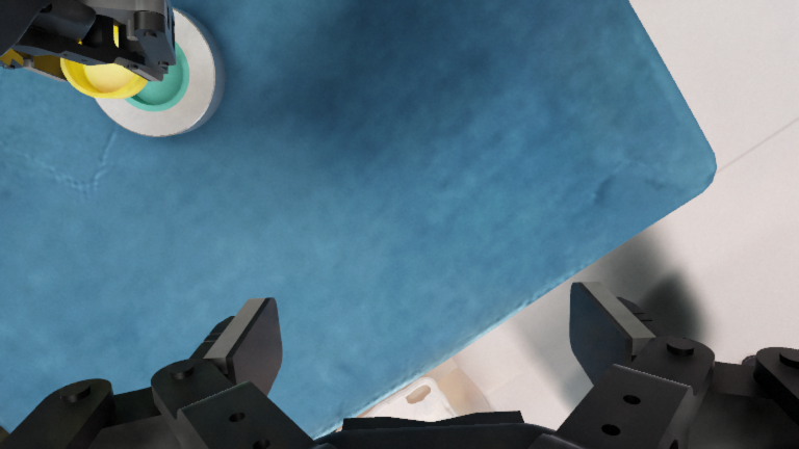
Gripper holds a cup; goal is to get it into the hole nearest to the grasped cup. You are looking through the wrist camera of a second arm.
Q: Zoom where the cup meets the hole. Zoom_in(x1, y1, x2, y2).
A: zoom_in(60, 0, 220, 160)
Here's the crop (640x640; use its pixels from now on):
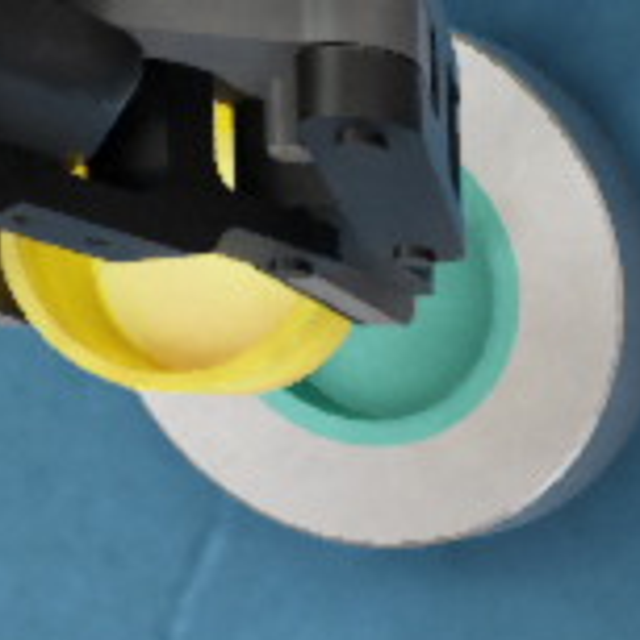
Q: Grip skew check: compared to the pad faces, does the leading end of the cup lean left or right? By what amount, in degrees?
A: Can't tell exactly from this view: somewhere between 33° left and 13° right. A closer look or another angle would help.
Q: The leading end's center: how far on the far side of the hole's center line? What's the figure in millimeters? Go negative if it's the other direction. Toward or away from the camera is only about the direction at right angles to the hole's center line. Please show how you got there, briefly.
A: Leading end at x=228, y=261, hole at x=357, y=282
Gap along the axis ≈ 32.1 mm
Pushed straight in, it lands at x=334, y=271
Its miss has a component of 22.9 px away from the camera
Scale that way ≈ 5.99 px/mm
Offset = 22.9 / 5.99 = 3.8 mm
Answer: 3.8
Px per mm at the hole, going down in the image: 6.2
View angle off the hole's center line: 26°
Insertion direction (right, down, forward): [0.01, -0.25, 0.97]
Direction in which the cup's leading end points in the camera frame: [-0.07, -0.04, 1.00]
